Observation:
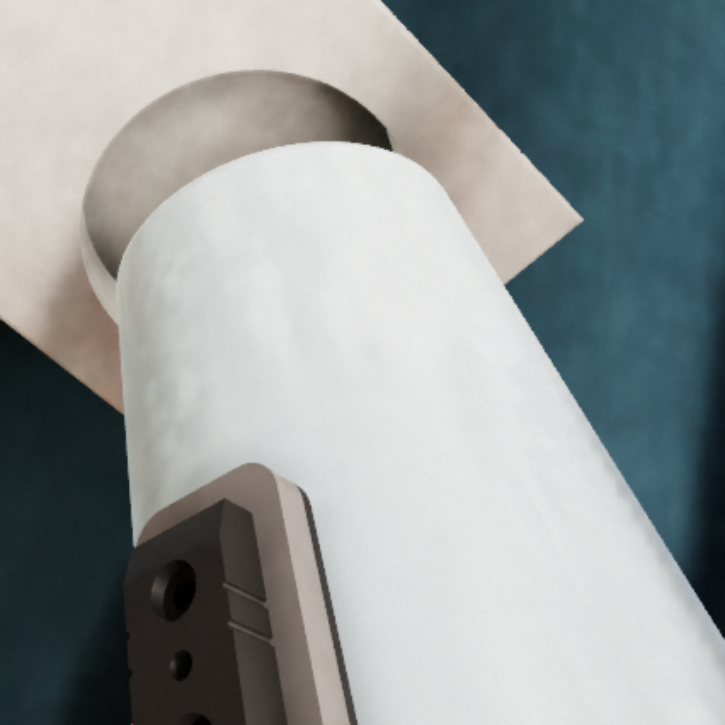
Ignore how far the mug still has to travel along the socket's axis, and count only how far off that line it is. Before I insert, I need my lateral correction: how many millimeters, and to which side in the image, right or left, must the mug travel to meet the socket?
4.9 mm, left
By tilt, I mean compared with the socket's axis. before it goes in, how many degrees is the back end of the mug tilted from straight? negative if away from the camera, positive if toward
-24°
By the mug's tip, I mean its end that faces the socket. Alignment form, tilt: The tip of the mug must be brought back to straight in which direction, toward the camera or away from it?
The tip must be brought back 24° away from the camera.
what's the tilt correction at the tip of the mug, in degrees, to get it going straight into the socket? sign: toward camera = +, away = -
-24°
